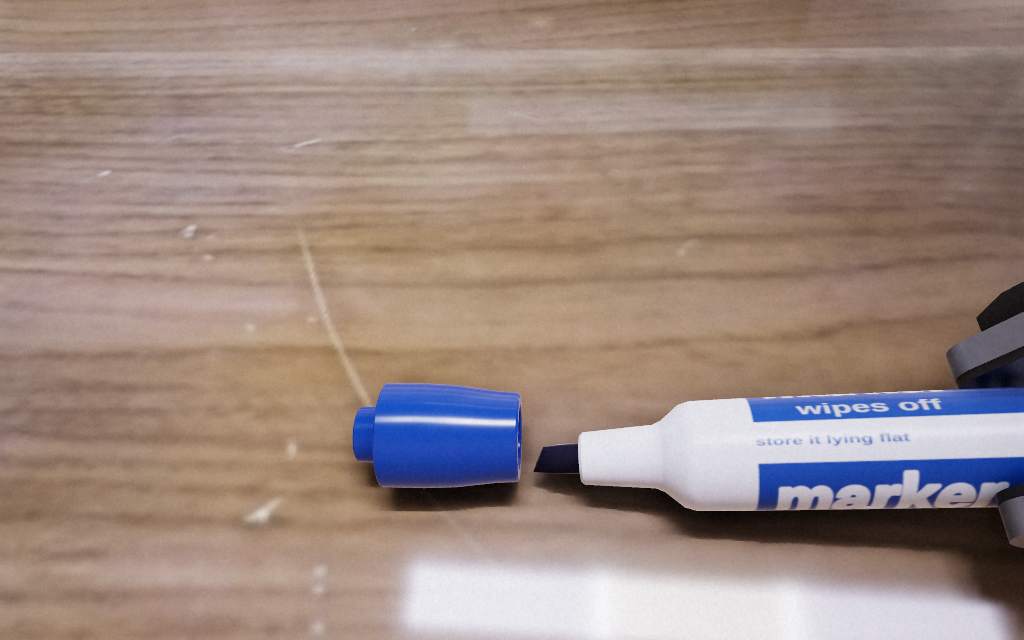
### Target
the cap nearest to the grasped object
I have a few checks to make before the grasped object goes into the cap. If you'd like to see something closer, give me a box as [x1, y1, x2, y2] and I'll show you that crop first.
[480, 300, 730, 550]
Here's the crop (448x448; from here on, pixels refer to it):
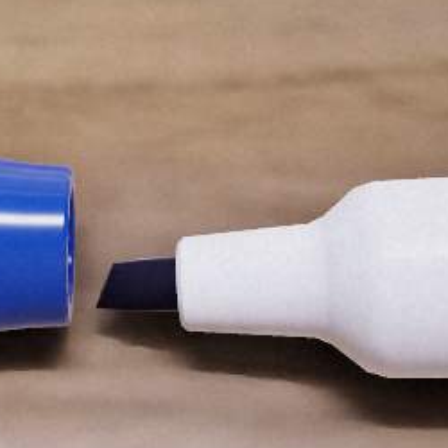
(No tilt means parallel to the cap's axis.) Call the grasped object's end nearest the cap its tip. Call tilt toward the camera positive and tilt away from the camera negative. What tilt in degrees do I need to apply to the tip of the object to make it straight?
+7°
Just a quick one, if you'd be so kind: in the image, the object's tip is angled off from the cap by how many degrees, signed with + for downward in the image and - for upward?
+3°
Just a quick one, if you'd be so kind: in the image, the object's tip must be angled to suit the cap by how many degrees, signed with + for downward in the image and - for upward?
-3°
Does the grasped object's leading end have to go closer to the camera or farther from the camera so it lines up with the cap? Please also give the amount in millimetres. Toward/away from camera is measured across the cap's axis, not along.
Hard to tell from this view: somewhere between 10.0 mm closer and 3.0 mm farther. I'd look again from closer, or from another side.
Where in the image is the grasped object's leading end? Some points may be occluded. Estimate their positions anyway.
x=93, y=294
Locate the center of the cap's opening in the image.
x=71, y=245
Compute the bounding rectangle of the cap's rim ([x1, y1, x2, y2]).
[68, 189, 74, 301]
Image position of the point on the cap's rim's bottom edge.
x=70, y=301
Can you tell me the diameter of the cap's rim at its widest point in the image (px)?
112
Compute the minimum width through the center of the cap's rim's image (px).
6
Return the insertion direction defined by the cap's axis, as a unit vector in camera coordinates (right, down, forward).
[-1.00, -0.01, 0.07]
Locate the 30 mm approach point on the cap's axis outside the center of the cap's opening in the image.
x=386, y=250
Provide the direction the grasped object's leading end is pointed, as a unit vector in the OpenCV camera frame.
[-0.98, 0.06, 0.18]
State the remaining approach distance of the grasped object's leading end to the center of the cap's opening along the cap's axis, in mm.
2.1 mm
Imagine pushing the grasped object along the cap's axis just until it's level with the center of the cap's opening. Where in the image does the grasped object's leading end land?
x=71, y=294
